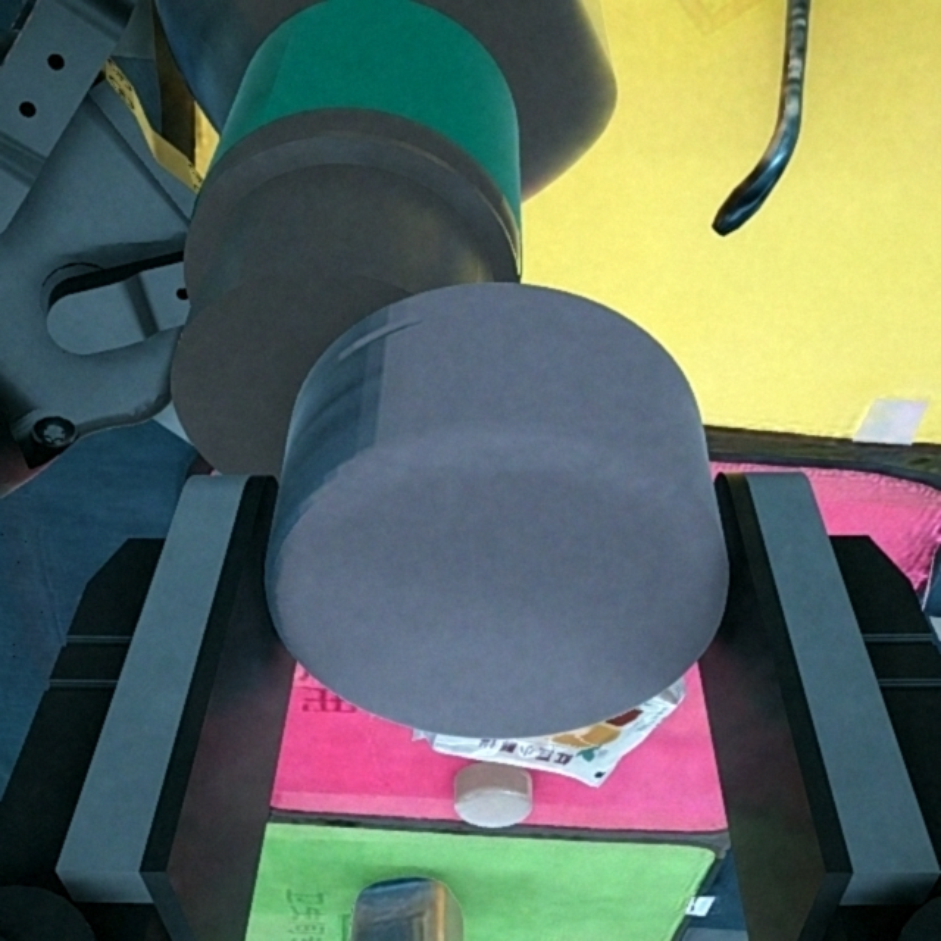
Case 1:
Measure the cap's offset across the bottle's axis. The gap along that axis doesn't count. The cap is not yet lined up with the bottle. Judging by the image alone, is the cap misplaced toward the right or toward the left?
Toward the right

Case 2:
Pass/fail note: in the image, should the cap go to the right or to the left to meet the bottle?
To the left

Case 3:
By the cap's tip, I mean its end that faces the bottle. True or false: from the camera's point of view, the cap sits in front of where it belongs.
False
